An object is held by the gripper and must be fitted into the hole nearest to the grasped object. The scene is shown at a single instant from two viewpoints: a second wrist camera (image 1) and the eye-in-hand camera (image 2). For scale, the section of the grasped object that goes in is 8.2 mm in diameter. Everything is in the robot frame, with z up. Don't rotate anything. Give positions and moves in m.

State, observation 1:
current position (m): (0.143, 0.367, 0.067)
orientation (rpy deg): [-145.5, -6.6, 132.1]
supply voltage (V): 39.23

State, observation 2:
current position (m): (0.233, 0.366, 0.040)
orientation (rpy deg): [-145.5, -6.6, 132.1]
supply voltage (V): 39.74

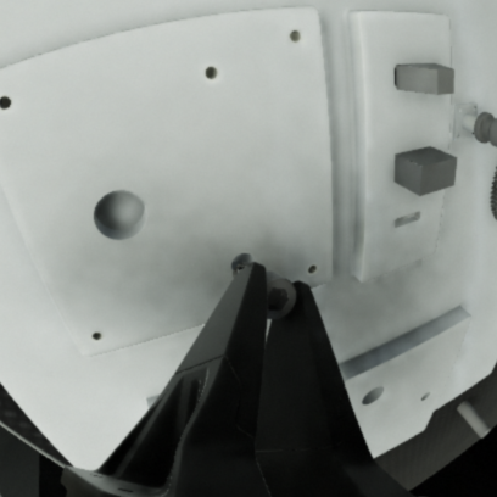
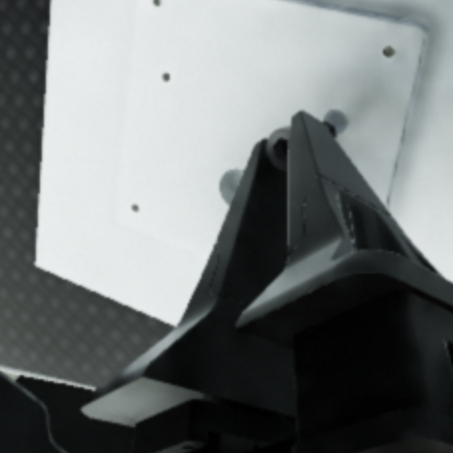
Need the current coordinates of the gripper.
(0.233, 0.366, 0.040)
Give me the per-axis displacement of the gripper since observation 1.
(0.090, -0.001, -0.027)
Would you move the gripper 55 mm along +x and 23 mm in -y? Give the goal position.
(0.288, 0.343, 0.040)
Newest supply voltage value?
39.74 V
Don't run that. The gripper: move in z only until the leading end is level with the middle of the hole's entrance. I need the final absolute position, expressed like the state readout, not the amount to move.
(0.233, 0.366, 0.033)
